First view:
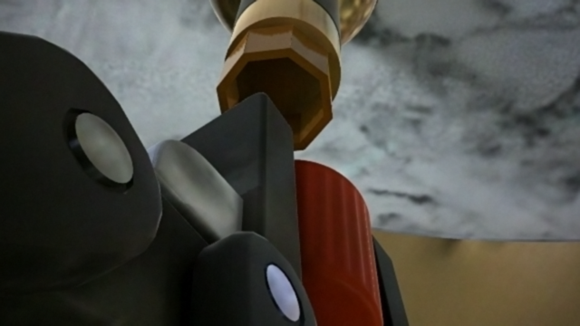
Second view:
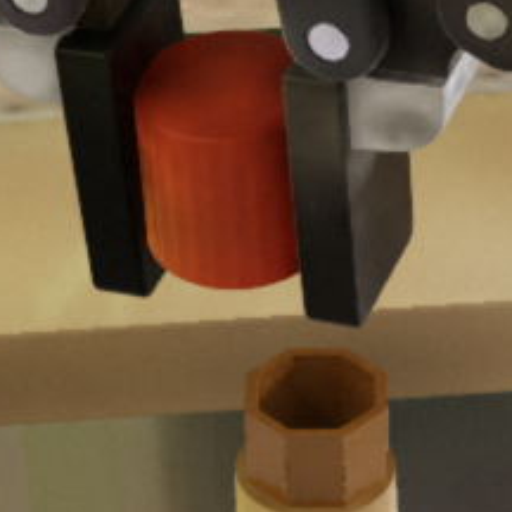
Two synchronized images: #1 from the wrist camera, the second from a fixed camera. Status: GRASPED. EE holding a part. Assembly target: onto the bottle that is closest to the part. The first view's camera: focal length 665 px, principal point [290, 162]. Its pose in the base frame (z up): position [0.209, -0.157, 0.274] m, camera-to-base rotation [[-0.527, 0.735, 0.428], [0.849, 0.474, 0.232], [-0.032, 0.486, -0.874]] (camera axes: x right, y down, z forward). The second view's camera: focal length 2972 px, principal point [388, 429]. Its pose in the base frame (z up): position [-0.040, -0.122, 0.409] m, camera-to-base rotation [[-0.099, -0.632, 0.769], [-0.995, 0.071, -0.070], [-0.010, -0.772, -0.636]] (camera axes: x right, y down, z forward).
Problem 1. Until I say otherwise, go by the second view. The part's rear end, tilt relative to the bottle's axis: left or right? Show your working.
Leading end at [239, 229]
20 mm back along its center line: [223, 97]
If it were straight, that would be at [232, 90]
The difference has a component of 8.6 px left
At about 8.51 px/mm, that's 8.6 / 8.51 = 1.0 mm
Its rear end leans asin(1.0 / 20) = 3° that way, so its leading end points right
So: Left
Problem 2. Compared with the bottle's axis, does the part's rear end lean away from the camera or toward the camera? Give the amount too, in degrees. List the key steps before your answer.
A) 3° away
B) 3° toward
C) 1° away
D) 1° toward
If it were straight, the part would be seen about 54° from end-on
It's seen about 51° from end-on
Its rear end leans 54 - 51 = 3° toward the camera, so its leading end points away from the camera
So: B
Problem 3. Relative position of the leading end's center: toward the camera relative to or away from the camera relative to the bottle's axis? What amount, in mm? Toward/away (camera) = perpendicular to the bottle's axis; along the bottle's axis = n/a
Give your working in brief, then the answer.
The second view: leading end at [239, 229], bottle at [314, 391]
The first view: leading end at [289, 233], bottle at [275, 104]
Let g be the gap along the axis, d the offset away from the second view's camera, and s the offset to the right in the second view
s ≈ -8.4 mm
In the second view it looks 20.1 mm out along the axis: 0.78 g + 0.63 d + 0.01 s = 20.1
In the first view it looks 17.5 mm out along the axis: 0.41 g + 0.81 d - 0.42 s = 17.5
Solving: g = 20.2 mm, d = 7.0 mm
So: Away, 7.0 mm
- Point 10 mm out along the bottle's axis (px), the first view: [271, 132]
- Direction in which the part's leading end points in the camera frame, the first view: [-0.05, -0.46, 0.89]
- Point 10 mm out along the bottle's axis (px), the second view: [312, 327]
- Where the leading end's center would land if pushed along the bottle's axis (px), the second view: [246, 358]
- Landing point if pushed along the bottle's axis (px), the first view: [293, 163]
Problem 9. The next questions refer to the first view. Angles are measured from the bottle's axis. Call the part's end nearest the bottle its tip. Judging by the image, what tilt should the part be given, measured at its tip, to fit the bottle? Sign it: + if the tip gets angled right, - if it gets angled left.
4°
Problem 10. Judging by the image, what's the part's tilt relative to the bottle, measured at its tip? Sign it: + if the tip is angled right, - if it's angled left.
-4°
